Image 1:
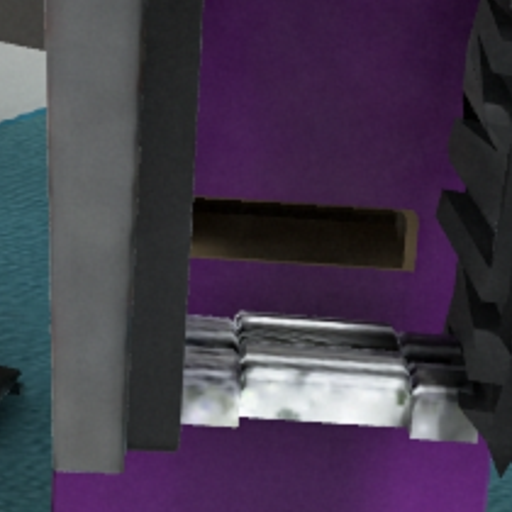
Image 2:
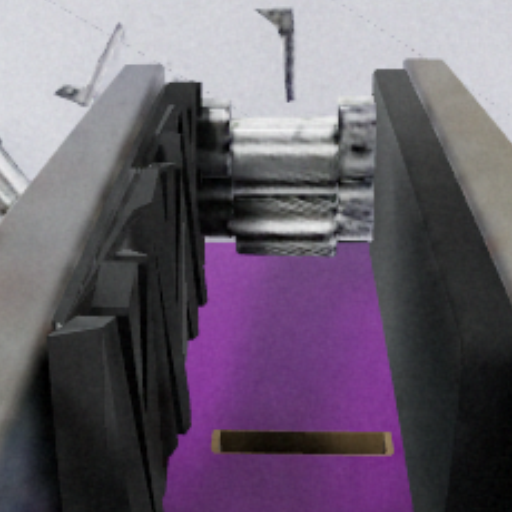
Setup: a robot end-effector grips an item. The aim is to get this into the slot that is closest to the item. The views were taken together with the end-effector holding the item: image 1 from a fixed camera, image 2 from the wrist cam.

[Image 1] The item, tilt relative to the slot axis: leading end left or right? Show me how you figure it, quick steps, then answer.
Leading end at (312, 332)
10 mm back along its center line: (320, 379)
If it were straight, that would be at (316, 395)
The difference has a component of 4.7 px right
At about 17.07 px/mm, that's 4.7 / 17.07 = 0.3 mm
Its rear end leans asin(0.3 / 10) = 2° that way, so its leading end points left
=> left
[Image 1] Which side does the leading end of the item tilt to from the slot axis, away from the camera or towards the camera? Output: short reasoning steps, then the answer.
If it were straight, the item would be seen about 22° from end-on
It's seen about 16° from end-on
Its rear end leans 22 - 16 = 6° towards the camera, so its leading end points away from the camera
=> away
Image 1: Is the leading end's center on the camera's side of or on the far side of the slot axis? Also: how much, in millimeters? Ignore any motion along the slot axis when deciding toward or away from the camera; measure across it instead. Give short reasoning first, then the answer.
Image 1: leading end at (312, 332), slot at (273, 231)
Image 2: leading end at (286, 252), slot at (302, 442)
Let g be the gap along the axis, d the offset away from image 1's camera, and s the offset to the right in image 1
s ≈ 2.2 mm
In image 1 it looks 6.3 mm out along the axis: 0.33 g + 0.94 d - 0.02 s = 6.3
In image 2 it looks 18.5 mm out along the axis: 0.82 g + 0.57 d - 0.08 s = 18.5
Solving: g = 23.9 mm, d = -1.6 mm
=> camera's side, 1.6 mm
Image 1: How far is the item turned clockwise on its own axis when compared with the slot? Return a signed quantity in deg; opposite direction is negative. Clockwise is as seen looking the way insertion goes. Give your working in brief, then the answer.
Across its leading end, its midline runs from (233, 327) to (390, 338)
Matched to the slot, that would run from (233, 328) to (390, 337)
So it's rolled about 1° clockwise
=> +1
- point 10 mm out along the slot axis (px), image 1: (274, 281)
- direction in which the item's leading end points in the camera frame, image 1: [-0.05, -0.25, 0.97]
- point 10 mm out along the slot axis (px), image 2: (304, 366)
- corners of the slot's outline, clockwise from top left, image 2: (220, 430), (383, 432), (386, 454), (217, 452)
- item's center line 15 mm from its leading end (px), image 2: (284, 108)
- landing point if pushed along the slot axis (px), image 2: (283, 452)
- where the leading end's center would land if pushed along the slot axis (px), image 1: (304, 207)
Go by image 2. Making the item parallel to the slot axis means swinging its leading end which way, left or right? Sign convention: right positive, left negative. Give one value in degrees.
-1
